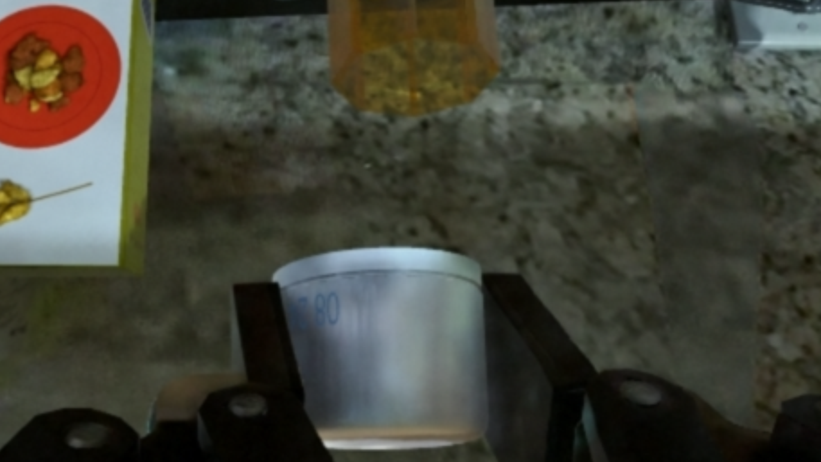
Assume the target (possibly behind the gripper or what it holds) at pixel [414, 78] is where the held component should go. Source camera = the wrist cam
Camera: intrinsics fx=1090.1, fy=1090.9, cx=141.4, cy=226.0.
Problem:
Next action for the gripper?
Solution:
Tilt the held component's back end 5.6° toward the camera, pivoting on its leading end. Move the held component 8.0 mm right and 5.7 mm toward the camera. Then slide it straight on.
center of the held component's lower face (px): [374, 275]
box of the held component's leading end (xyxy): [272, 247, 479, 299]
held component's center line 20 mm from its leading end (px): [381, 408]
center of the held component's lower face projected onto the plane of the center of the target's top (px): [364, 101]
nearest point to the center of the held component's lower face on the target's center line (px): [429, 258]
